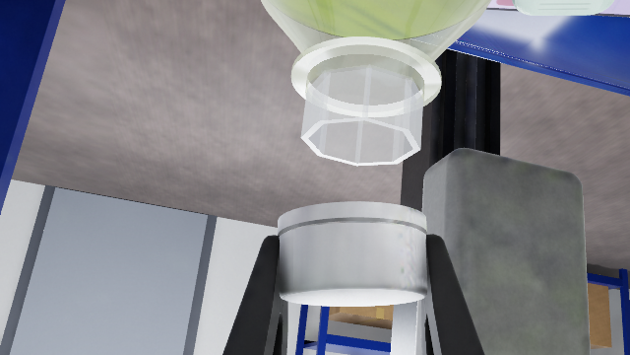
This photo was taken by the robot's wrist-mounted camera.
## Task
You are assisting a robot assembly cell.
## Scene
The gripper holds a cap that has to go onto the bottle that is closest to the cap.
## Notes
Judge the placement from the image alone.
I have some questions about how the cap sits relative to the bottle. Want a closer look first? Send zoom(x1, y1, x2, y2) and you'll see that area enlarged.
zoom(170, 20, 480, 330)
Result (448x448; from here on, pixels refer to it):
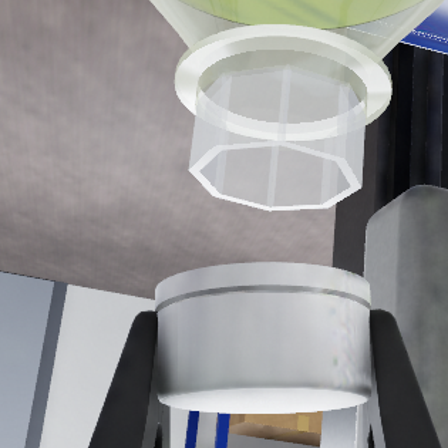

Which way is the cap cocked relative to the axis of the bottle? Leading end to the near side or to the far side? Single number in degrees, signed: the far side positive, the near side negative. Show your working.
If it were straight, the cap would be seen about 73° from end-on
It's seen about 76° from end-on
Its back end leans 76 - 73 = 3° to the far side, so its leading end points to the near side
Final answer: -3

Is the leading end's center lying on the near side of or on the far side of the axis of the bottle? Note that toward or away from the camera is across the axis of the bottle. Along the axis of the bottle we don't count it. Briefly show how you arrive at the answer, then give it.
Leading end at (261, 291), bottle at (274, 178)
Gap along the axis ≈ 14.7 mm
Pushed straight on, it lands at (270, 198)
Its miss has a component of 20.4 px to the far side
Scale that way ≈ 2.7 px/mm
Offset = 20.4 / 2.7 = 7.6 mm
Final answer: Far side

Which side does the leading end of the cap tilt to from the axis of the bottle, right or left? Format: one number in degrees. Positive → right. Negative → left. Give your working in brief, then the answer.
Leading end at (261, 291)
10 mm back along its center line: (263, 360)
If it were straight, that would be at (255, 359)
The difference has a component of 7.8 px right
At about 7.09 px/mm, that's 7.8 / 7.09 = 1.1 mm
Its back end leans asin(1.1 / 10) = 6° that way, so its leading end points left
Final answer: -6
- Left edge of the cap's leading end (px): (155, 292)
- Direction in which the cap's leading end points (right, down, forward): [0.00, -0.95, 0.31]
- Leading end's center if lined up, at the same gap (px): (265, 276)
